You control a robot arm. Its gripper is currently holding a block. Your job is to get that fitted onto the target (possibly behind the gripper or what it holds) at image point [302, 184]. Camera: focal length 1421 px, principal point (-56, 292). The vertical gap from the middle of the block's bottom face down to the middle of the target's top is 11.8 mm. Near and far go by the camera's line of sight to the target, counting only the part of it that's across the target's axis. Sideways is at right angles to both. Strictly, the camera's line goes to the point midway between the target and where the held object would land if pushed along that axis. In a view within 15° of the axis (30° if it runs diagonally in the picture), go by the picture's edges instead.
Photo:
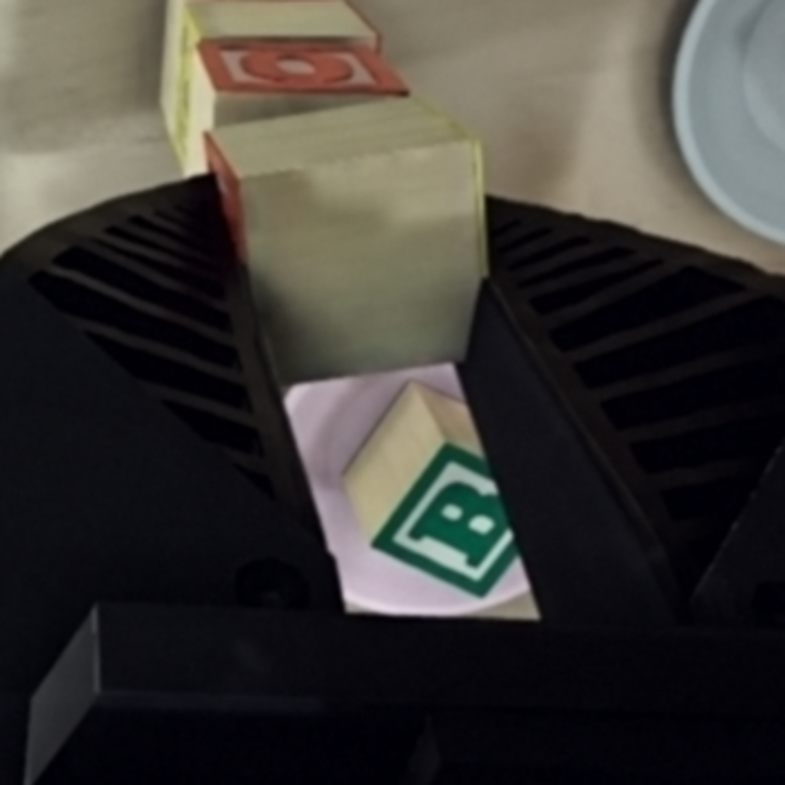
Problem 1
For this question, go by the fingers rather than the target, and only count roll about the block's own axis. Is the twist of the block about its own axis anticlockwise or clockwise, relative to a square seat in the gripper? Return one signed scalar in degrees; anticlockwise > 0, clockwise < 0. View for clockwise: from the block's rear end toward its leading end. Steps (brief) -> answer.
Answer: Across its leading end, its midline runs from (213, 225) to (422, 193)
Square in the fingers, that would run from (213, 206) to (421, 213)
So it's rolled about 11° anticlockwise
=> 11
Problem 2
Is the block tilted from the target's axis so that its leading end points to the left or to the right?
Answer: left
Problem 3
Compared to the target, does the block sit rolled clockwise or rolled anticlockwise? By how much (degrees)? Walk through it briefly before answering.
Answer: Across its leading end, its midline runs from (213, 225) to (422, 193)
Matched to the target, that would run from (213, 208) to (421, 211)
So it's rolled about 10° anticlockwise
=> anticlockwise, 10°
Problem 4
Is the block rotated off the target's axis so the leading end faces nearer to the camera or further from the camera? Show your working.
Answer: If it were straight, the block would be seen about 23° from end-on
It's seen about 19° from end-on
Its rear end leans 23 - 19 = 4° nearer to the camera, so its leading end points further from the camera
=> further
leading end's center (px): (317, 209)
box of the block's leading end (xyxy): [201, 95, 429, 318]
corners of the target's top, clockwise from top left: (213, 85), (412, 89), (386, 278), (198, 273)
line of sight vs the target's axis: 21°
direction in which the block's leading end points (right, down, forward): [0.04, -0.31, 0.95]
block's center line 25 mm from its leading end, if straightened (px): (352, 275)
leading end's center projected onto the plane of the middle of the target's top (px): (303, 183)
